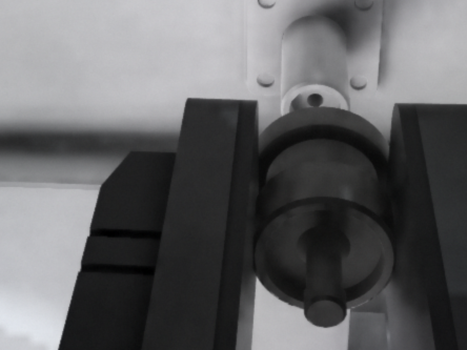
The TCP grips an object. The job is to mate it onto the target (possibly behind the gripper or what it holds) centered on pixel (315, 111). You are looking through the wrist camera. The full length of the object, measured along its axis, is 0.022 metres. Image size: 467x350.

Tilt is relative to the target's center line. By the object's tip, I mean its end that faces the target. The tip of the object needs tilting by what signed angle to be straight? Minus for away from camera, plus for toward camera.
+3.7°
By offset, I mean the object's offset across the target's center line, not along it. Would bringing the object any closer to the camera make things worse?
Yes
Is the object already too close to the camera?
Yes
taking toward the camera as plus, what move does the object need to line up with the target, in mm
-4.3 mm
